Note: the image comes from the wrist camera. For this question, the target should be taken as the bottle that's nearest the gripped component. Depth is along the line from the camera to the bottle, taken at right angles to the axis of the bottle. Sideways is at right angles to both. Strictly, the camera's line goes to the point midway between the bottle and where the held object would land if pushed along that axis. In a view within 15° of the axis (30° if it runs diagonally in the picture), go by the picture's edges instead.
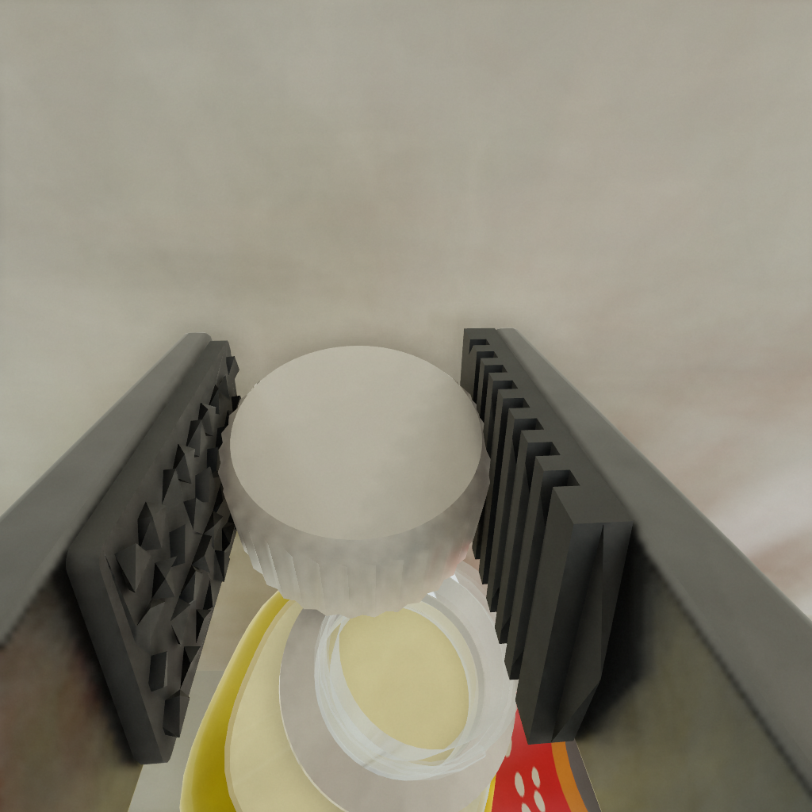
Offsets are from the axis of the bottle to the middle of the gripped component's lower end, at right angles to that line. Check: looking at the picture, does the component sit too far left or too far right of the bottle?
Too far left
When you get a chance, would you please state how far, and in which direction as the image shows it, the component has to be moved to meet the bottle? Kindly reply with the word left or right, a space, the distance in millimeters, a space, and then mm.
right 16 mm
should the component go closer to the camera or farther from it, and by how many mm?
closer to the camera, 9 mm
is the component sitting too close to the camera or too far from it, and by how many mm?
too far from the camera, 9 mm
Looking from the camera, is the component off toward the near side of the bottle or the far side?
Far side
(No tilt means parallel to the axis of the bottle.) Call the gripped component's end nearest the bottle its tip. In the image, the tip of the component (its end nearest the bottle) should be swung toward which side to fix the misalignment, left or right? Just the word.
left
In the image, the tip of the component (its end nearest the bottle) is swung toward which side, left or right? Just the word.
right
